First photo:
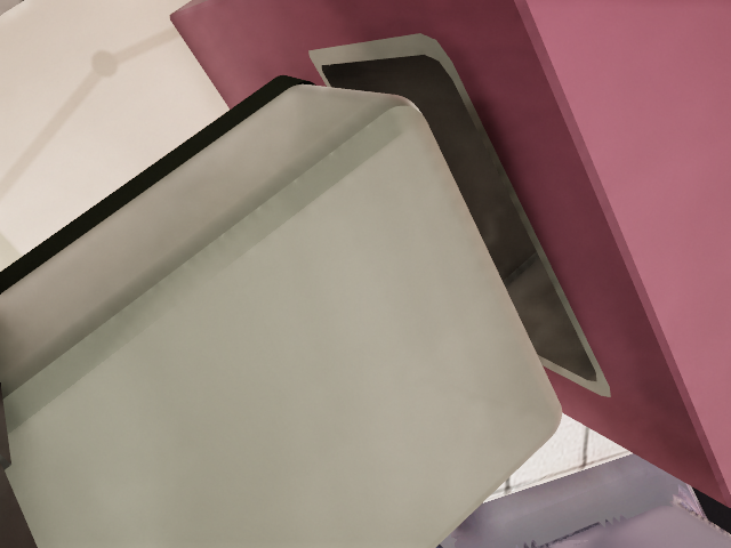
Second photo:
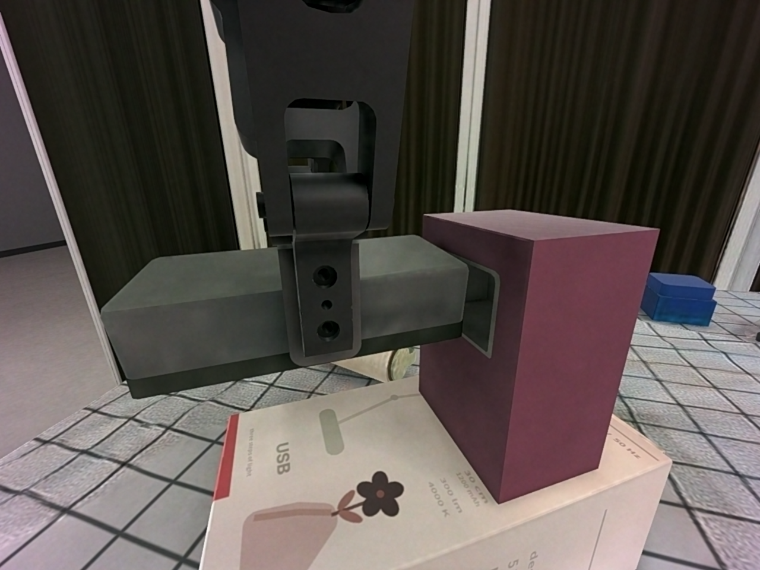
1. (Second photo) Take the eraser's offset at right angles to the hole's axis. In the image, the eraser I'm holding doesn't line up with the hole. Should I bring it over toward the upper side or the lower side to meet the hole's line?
lower

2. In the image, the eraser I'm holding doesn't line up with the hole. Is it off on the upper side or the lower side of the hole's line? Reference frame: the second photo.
upper

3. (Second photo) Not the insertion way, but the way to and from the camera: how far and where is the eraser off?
1 mm too far from the camera

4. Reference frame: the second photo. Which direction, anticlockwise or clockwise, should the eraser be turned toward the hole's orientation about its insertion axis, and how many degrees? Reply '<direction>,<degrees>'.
anticlockwise,5

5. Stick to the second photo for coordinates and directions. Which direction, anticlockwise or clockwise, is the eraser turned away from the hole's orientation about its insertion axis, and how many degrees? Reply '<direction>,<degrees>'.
clockwise,5

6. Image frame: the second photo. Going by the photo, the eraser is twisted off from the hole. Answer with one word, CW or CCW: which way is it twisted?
CW

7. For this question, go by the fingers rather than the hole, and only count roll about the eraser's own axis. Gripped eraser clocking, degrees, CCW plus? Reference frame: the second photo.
-2°

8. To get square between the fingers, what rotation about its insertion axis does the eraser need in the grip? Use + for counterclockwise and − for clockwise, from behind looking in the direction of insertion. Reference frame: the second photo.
2°

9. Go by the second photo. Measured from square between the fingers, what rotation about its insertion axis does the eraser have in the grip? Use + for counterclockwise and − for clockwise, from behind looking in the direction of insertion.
-2°
